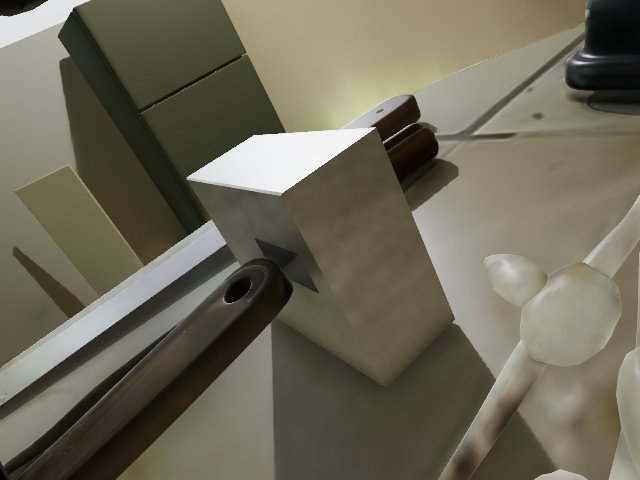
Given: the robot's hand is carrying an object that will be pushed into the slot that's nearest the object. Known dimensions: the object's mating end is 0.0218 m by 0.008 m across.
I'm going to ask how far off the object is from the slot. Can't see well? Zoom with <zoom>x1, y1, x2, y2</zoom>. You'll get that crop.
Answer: <zoom>20, 100, 400, 480</zoom>
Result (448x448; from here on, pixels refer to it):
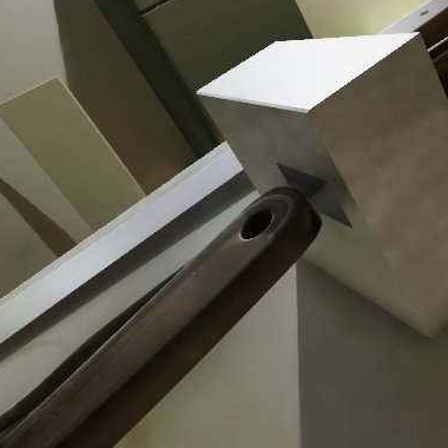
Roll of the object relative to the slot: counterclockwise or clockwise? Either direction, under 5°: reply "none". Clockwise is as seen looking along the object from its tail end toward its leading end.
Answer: none
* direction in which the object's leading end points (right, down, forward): [0.68, -0.67, 0.29]
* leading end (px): (305, 198)
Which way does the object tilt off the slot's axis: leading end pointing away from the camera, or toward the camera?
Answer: toward
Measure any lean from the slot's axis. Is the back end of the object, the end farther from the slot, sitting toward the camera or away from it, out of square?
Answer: Away from it
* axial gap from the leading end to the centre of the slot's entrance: 2.2 mm
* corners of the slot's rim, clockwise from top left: (275, 161), (327, 181), (353, 228), (299, 203)
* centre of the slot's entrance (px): (311, 193)
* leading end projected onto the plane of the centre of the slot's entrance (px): (312, 193)
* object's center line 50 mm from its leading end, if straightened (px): (118, 341)
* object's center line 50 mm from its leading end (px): (138, 360)
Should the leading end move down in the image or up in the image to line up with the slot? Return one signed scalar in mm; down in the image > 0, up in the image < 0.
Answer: 0.0
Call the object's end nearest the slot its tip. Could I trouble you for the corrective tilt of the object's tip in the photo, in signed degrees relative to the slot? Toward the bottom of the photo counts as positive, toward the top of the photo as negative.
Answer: +7°
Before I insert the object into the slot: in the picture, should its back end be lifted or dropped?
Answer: Lifted
